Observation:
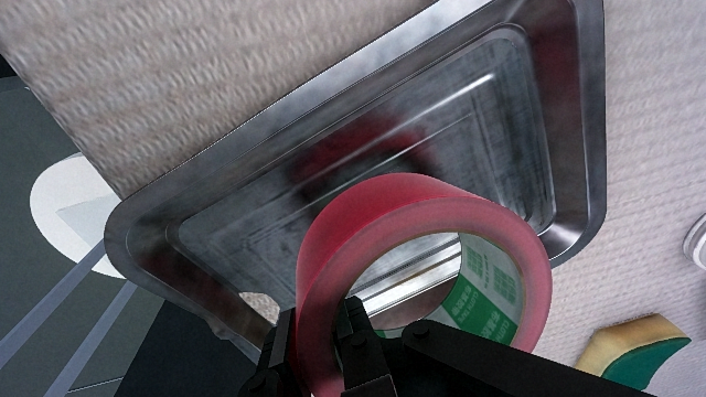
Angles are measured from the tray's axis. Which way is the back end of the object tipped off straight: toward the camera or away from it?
The back end is tipped toward the camera.

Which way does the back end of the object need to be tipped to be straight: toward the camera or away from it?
The back end needs to be tipped away from the camera.

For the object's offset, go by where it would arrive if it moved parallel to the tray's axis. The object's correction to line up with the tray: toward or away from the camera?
Toward

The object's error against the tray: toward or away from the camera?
Away

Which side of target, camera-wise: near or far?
Far.

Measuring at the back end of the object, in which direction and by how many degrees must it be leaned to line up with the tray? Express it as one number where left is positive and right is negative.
+8.1°

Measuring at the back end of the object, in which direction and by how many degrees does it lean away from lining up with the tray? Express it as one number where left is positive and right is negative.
-8.1°

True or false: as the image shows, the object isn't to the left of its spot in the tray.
False
